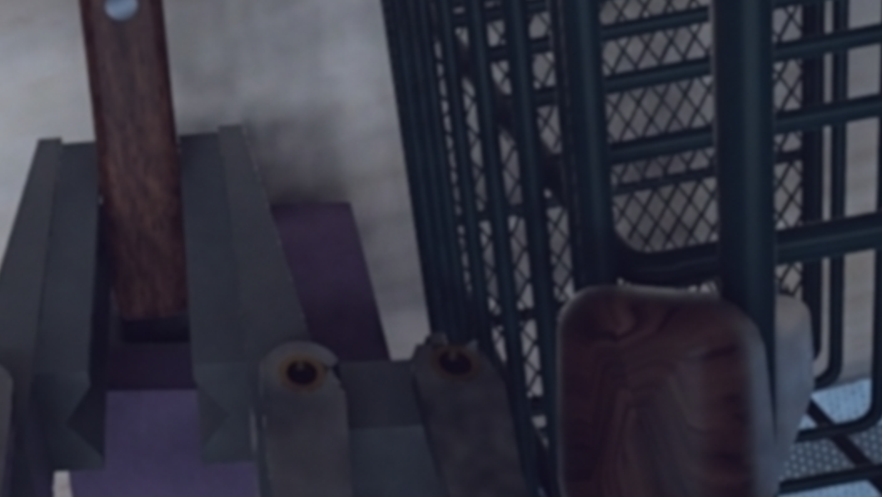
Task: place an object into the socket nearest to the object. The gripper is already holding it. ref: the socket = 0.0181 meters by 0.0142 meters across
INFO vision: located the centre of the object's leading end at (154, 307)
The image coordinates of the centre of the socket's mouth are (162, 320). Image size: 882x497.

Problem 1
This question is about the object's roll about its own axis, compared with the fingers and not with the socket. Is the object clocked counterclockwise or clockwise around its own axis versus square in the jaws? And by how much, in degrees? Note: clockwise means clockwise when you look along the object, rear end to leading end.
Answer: 3° counterclockwise

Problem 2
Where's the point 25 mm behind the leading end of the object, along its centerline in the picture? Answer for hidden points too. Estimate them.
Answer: (142, 191)

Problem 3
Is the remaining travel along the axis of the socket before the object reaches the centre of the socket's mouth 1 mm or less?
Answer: No

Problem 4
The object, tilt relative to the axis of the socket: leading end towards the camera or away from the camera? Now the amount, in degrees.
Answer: 2° away

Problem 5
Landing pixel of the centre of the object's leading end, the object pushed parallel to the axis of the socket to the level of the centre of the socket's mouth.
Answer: (157, 334)

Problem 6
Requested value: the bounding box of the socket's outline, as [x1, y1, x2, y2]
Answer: [112, 298, 208, 344]

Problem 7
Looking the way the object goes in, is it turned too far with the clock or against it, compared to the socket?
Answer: Against it

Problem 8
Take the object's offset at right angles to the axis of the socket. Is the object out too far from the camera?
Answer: No

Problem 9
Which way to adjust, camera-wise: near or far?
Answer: Far.

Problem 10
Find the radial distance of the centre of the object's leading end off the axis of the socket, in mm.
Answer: 4.5
